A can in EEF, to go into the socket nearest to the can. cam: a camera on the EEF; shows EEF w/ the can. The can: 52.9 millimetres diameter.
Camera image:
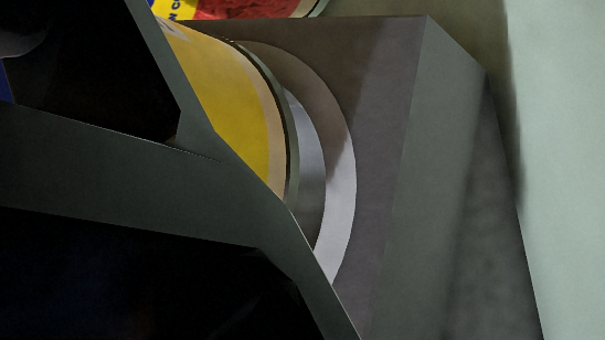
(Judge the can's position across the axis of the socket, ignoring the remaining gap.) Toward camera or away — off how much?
1 mm away from the camera.
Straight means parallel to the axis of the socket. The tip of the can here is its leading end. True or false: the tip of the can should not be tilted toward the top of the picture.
True
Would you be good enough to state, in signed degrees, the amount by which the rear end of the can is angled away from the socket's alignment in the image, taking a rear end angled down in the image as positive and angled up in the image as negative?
+7°
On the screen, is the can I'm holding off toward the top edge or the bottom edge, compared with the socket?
top
